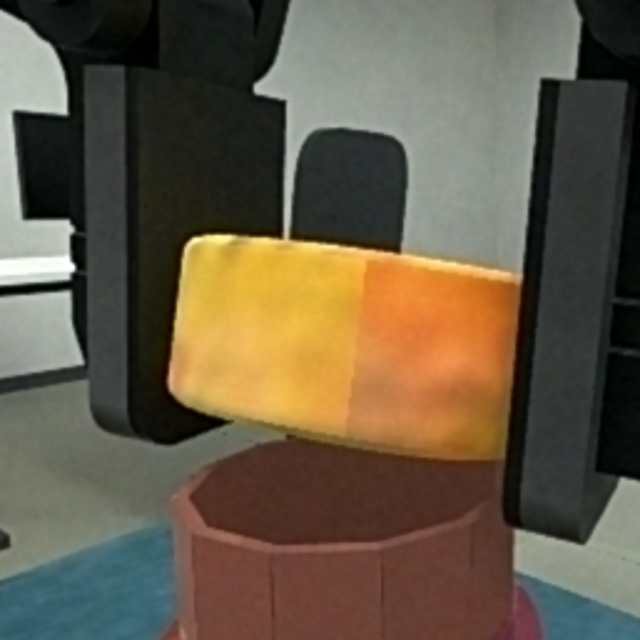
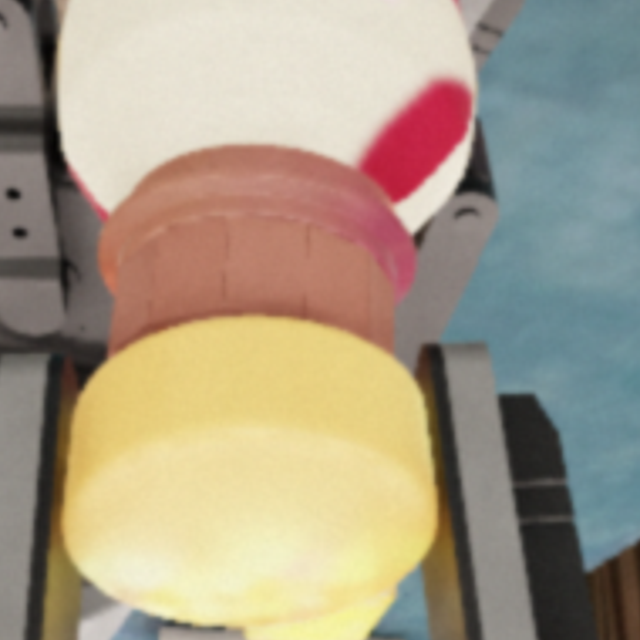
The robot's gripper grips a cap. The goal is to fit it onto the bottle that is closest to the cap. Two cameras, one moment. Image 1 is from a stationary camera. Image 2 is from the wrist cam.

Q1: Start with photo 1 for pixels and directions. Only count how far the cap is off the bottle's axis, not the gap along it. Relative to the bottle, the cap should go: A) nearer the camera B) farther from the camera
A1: A
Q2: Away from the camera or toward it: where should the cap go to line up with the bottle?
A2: Toward it
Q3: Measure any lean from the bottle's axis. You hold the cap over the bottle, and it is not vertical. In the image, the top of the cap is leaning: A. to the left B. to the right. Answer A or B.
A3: B
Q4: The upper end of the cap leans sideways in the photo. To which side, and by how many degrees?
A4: Right, 9°
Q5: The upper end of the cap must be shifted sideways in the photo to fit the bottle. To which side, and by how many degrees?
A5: Left, 9°
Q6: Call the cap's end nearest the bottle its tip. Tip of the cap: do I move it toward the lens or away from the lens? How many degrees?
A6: Away from the lens, 5°
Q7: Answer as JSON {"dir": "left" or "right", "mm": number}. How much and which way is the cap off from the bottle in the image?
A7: {"dir": "right", "mm": 2}
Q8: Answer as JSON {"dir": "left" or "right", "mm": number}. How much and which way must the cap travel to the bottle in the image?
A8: {"dir": "left", "mm": 2}
